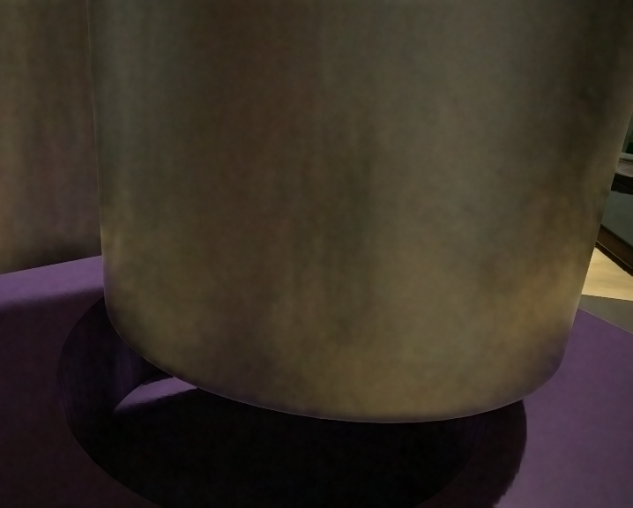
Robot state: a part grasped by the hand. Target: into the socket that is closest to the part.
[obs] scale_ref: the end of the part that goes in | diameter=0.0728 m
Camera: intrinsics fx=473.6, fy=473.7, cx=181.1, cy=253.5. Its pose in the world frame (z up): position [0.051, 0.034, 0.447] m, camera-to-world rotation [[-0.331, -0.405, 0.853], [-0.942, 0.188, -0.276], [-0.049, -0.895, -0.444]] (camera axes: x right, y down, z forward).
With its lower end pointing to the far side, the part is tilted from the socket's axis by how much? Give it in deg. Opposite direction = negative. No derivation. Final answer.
-9.9
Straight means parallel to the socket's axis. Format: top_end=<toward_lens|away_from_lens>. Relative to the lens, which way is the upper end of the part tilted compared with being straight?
top_end=away_from_lens
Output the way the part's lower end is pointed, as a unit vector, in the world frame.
[-0.14, 0.10, -0.99]
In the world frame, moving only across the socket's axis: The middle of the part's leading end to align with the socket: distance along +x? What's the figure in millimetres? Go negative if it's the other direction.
4
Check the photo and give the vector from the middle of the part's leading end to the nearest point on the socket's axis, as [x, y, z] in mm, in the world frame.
[3.9, 7.9, 0.0]
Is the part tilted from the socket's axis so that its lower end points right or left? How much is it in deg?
0.8° left
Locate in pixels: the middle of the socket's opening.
[257, 341]
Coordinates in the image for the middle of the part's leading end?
[308, 303]
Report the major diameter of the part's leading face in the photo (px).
451
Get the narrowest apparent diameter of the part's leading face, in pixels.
174
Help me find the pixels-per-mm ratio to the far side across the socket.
3.2
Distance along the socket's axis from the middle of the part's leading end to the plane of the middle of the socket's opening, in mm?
9 mm
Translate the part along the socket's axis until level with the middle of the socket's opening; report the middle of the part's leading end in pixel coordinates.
[304, 343]
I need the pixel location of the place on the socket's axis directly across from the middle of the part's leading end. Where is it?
[258, 302]
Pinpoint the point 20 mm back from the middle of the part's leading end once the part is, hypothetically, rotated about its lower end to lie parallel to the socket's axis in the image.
[316, 198]
